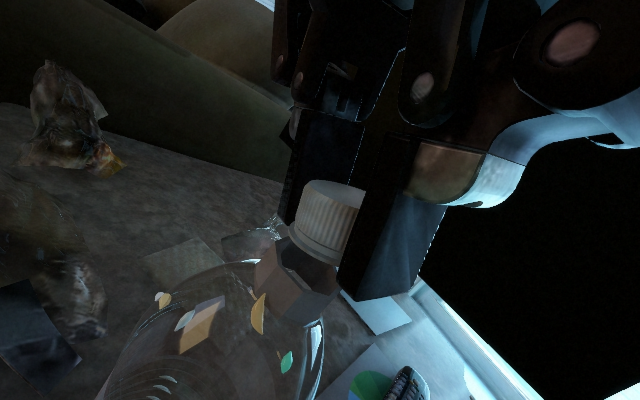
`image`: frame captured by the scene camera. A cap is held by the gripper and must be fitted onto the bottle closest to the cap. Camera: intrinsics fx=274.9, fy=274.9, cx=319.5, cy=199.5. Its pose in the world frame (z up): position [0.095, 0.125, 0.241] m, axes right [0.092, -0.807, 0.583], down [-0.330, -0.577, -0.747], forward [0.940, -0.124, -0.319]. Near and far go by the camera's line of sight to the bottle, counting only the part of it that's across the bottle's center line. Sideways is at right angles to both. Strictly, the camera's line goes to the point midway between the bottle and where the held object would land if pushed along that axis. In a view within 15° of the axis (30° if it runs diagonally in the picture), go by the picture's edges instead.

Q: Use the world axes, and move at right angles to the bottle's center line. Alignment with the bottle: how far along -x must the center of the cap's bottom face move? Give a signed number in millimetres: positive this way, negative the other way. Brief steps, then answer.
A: Move right ≈ -2.0 mm, along [-0.27, -0.96, 0.00]
Move to the far side ≈ -6.1 mm, along [0.96, -0.27, 0.00]
x: -2.0 × -0.27 + -6.1 × 0.96 = -5.3 mm
So: 5.3

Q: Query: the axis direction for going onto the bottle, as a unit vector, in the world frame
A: [0.00, 0.00, -1.00]

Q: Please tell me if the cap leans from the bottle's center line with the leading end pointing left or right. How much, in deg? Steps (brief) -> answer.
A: Leading end at [337, 243]
10 mm back along its center line: [347, 213]
If it were straight, that would be at [358, 219]
The difference has a component of 12.0 px left
At about 3.46 px/mm, that's 12.0 / 3.46 = 3.5 mm
Its tail end leans asin(3.5 / 10) = 20° that way, so its leading end points right
So: 20° right

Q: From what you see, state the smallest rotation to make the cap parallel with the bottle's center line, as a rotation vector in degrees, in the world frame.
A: [20, -6, 0]

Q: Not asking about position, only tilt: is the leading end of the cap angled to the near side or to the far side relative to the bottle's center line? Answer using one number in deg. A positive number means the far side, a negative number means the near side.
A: 0

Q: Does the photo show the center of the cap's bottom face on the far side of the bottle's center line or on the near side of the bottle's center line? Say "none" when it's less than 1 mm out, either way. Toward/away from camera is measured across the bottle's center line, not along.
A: Far side

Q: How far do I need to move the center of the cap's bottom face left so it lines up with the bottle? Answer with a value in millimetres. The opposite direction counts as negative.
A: 2.0

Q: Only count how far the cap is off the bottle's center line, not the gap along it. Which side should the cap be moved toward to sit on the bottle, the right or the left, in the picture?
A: left

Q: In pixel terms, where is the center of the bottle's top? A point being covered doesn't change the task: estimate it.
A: [309, 264]

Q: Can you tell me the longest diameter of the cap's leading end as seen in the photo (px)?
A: 104

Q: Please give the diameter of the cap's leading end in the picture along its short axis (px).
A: 39

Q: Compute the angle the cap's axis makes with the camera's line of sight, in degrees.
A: 68

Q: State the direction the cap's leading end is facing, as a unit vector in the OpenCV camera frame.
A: [-0.29, 0.92, 0.25]

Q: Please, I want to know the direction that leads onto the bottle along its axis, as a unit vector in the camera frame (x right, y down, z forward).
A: [-0.58, 0.75, 0.32]

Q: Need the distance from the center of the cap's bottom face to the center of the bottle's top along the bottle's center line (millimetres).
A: 8.2

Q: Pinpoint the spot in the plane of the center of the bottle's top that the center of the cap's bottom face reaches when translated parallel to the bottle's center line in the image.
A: [321, 261]

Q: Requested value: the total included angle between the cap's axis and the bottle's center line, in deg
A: 20
